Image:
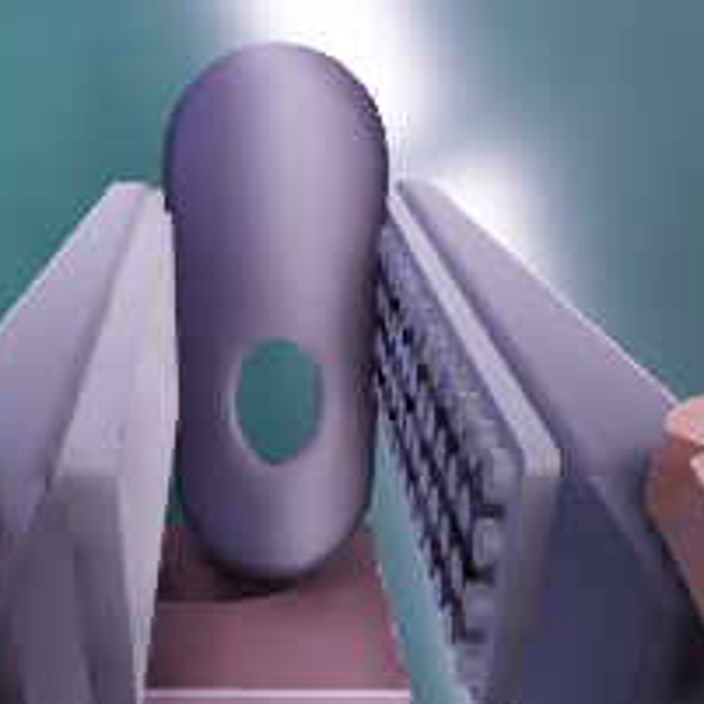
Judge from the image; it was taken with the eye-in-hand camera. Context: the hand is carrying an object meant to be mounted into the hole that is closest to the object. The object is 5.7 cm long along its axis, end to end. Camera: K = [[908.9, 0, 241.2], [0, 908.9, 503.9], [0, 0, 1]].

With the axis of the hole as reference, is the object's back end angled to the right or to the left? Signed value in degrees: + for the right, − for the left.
-1
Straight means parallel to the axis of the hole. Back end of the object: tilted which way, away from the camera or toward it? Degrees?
Away from the camera, 11°
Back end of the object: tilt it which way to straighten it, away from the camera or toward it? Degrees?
Toward the camera, 11°
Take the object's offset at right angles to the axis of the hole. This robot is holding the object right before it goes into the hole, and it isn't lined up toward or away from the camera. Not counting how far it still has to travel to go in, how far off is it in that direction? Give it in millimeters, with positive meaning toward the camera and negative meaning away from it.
+5.1 mm
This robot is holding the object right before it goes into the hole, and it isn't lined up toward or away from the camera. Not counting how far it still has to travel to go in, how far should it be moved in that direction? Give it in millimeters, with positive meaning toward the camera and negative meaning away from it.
-5.1 mm
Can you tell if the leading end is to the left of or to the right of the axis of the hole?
right
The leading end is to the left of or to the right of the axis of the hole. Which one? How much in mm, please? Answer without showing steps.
right, 8.9 mm
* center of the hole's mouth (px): (202, 583)
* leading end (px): (274, 571)
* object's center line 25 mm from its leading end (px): (274, 364)
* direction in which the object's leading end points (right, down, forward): [0.01, 0.94, 0.34]
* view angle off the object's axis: 66°
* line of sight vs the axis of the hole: 55°
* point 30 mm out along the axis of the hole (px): (198, 362)
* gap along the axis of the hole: 5.5 mm
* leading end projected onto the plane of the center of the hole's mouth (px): (273, 608)
